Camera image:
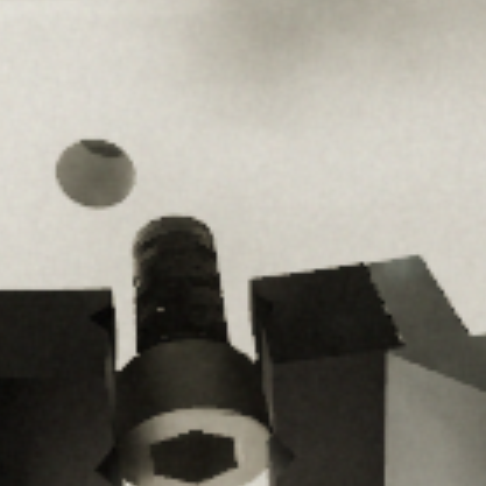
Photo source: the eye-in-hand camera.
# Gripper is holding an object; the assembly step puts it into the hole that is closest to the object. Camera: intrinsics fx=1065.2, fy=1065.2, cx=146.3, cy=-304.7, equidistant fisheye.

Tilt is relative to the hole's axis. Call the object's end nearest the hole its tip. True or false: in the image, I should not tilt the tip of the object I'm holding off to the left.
True
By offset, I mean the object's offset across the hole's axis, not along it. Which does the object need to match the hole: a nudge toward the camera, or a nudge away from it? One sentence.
It needs a nudge away from the camera.
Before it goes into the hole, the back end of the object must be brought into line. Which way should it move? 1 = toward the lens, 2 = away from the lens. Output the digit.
1
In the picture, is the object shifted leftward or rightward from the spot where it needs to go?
It's shifted rightward.
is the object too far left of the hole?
no
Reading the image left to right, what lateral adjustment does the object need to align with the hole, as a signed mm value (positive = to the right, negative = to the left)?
-9.4 mm
